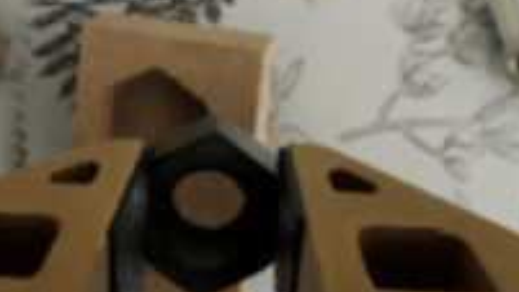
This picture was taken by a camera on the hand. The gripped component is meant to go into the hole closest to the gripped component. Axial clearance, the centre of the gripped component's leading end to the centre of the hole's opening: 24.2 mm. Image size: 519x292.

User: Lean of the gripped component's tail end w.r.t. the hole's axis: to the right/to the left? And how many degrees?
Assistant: 11.6° right

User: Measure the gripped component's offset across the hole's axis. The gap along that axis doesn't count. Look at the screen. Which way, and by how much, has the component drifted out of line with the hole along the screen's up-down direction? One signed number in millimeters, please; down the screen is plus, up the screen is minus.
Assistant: -2 mm

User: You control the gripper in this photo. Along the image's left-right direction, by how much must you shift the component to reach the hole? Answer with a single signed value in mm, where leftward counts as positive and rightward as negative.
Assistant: +16 mm

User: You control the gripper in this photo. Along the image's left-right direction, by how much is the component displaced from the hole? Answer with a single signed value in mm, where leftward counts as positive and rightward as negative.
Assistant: -16 mm

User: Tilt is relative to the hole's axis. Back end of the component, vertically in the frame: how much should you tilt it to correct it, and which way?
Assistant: 4.6°, down

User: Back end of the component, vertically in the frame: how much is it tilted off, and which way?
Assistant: 4.6°, up
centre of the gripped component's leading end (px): [209, 186]
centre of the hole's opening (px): [151, 128]
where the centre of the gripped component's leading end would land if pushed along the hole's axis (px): [242, 125]
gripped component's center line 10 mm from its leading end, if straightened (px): [190, 221]
